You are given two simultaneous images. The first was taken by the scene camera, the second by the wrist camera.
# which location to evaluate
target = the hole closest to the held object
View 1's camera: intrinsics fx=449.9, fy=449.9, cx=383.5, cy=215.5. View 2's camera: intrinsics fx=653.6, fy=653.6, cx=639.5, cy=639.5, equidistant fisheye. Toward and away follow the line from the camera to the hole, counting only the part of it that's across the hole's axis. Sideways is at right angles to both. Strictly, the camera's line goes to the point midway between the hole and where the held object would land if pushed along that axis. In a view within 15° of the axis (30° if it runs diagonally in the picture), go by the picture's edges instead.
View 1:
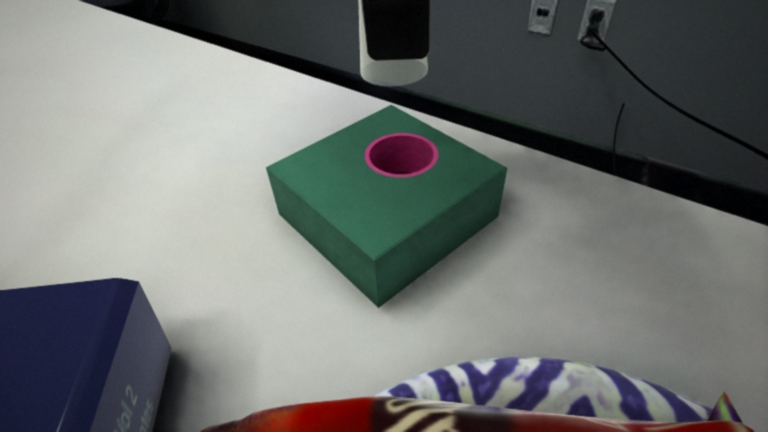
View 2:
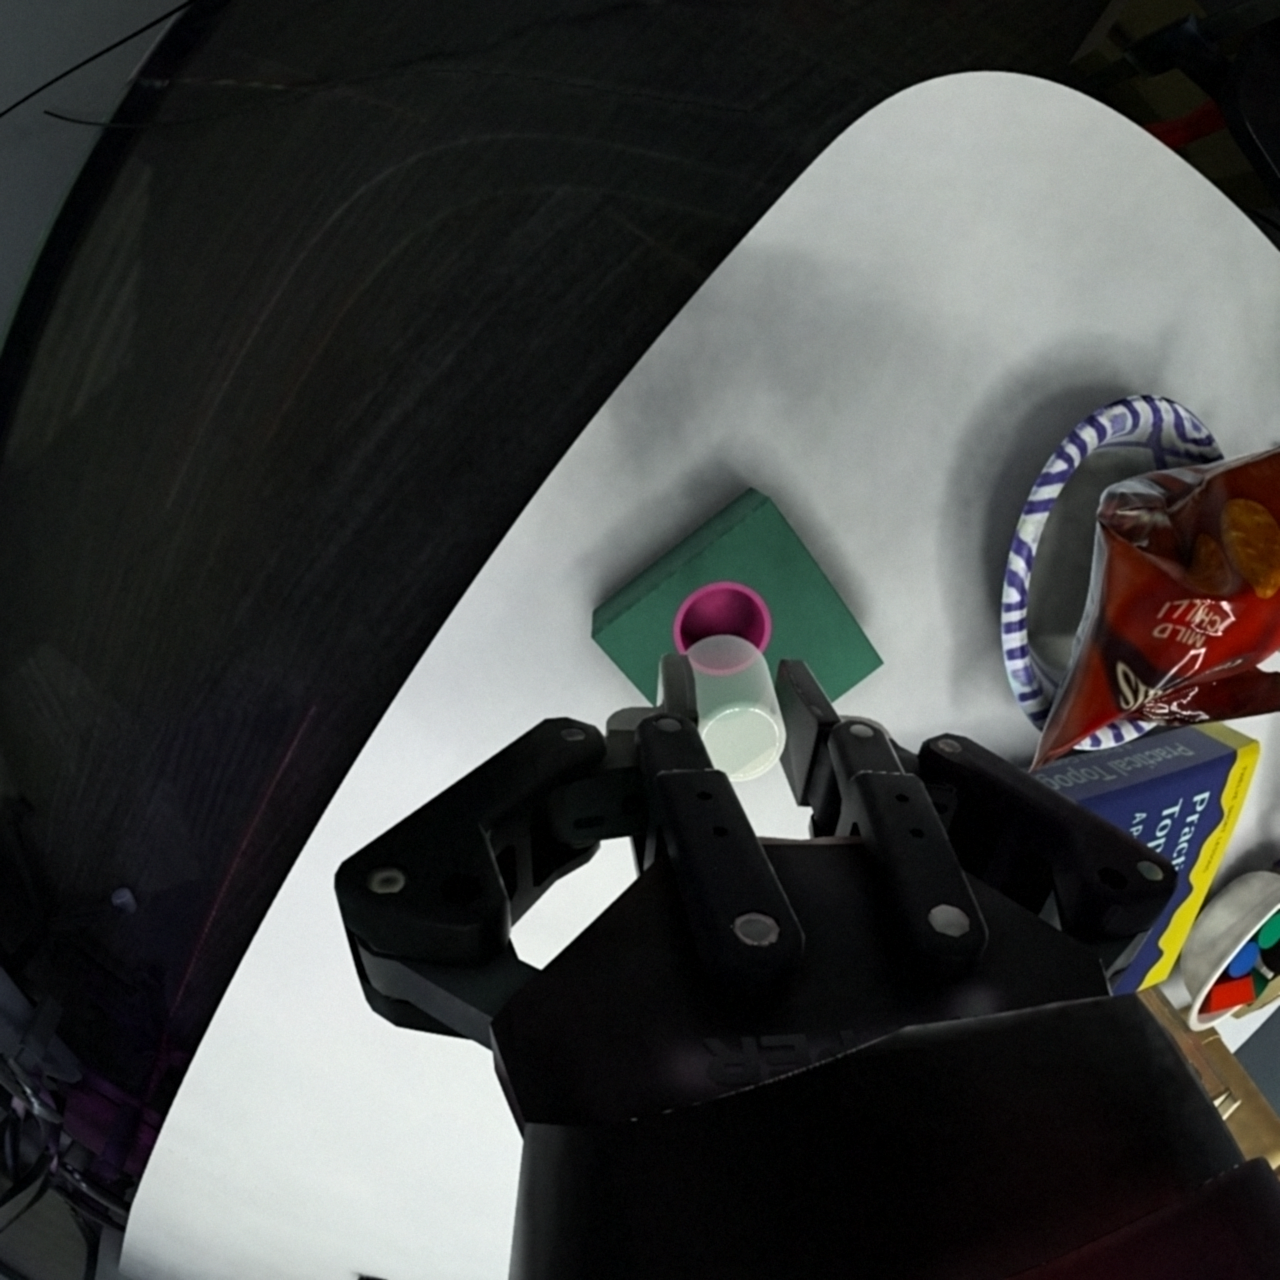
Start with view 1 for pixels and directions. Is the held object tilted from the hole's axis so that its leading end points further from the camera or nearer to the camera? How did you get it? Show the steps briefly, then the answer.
If it were straight, the held object would be seen about 64° from end-on
It's seen about 66° from end-on
Its rear end leans 66 - 64 = 2° further from the camera, so its leading end points nearer to the camera
Answer: nearer

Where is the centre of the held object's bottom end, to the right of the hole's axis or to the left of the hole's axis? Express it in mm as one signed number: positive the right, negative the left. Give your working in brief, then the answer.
Leading end at [394, 71], hole at [401, 153]
Gap along the axis ≈ 36.0 mm
Pushed straight in, it lands at [396, 145]
Its miss has a component of 5.1 px to the left
Scale that way ≈ 2.23 px/mm
Offset = 5.1 / 2.23 = 2.3 mm
Answer: -2.3

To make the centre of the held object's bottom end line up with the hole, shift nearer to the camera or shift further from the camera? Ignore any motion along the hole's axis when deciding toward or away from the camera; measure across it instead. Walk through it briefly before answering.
View 1: leading end at [394, 71], hole at [401, 153]
View 2: leading end at [721, 679], hole at [723, 629]
Let g be the gap along the axis, d the offset away from view 1's camera, and s the offset to the right in view 1
s ≈ -2.3 mm
In view 1 it looks 32.8 mm out along the axis: 0.81 g + 0.59 d = 32.8
In view 2 it looks -6.7 mm across the axis (right is positive): -0.86 d + 0.52 s = -6.7
Solving: g = 35.8 mm, d = 6.4 mm
Answer: nearer
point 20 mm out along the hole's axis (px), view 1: [400, 114]
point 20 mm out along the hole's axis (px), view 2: [734, 651]
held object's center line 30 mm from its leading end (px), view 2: [736, 732]
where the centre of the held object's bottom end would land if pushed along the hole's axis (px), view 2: [703, 635]
